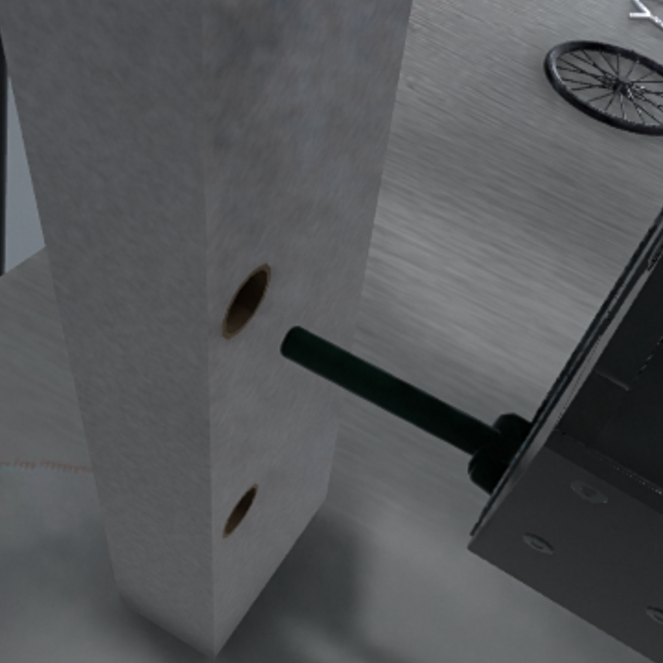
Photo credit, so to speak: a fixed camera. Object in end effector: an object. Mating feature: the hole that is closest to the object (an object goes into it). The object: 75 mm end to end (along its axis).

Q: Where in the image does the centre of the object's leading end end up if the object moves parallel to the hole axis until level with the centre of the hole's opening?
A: (248, 317)

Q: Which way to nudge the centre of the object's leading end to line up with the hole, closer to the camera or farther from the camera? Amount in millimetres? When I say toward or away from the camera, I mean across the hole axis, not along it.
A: closer, 3.5 mm

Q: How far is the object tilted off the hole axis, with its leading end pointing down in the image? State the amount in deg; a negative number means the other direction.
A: 0

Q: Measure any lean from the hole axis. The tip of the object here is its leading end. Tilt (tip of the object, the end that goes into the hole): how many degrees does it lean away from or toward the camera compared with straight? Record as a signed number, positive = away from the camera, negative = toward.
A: -4°

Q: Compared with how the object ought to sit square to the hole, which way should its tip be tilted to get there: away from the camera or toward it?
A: Away from the camera

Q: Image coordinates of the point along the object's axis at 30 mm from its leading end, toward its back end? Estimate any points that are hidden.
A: (491, 454)

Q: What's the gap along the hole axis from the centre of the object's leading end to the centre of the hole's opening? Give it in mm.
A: 5.7 mm

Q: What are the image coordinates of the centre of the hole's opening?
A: (246, 301)

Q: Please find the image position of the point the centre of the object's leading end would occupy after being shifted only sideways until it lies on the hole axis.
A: (284, 322)

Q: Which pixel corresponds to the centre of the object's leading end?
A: (285, 338)
